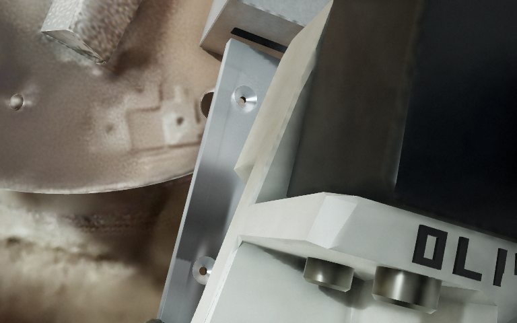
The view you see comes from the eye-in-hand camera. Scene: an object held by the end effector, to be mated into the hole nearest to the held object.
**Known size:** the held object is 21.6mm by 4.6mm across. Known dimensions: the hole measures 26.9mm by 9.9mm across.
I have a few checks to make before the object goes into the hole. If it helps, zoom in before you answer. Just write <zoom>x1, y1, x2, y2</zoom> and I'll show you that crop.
<zoom>140, 0, 460, 320</zoom>
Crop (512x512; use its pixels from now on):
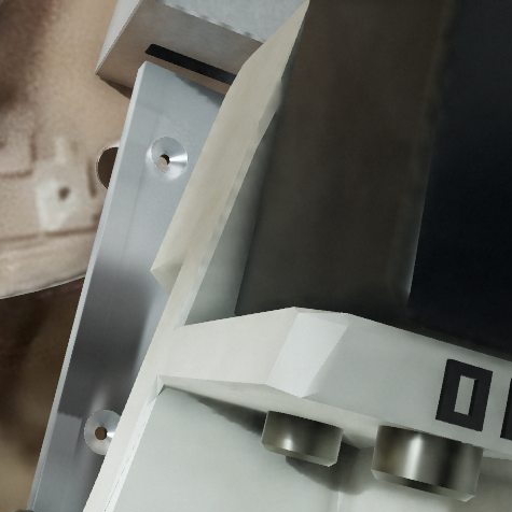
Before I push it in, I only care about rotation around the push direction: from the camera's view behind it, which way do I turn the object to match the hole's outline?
Counterclockwise
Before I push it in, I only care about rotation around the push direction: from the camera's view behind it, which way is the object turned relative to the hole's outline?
Clockwise
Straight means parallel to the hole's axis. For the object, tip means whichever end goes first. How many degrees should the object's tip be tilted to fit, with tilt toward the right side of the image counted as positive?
4°
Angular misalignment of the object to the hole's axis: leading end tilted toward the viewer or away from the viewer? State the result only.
Away
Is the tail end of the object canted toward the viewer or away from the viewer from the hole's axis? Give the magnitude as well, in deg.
Toward, 18 degrees
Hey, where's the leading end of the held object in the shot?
(183, 81)
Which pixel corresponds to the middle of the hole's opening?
(201, 68)
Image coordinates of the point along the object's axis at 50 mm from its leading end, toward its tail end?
(138, 276)
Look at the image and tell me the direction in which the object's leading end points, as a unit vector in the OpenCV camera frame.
[0.19, -0.91, 0.36]
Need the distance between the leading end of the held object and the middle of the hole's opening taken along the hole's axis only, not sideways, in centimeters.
0.4 cm
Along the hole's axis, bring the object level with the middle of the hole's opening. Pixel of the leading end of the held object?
(188, 63)
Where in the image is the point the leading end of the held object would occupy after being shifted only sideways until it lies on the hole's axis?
(195, 85)
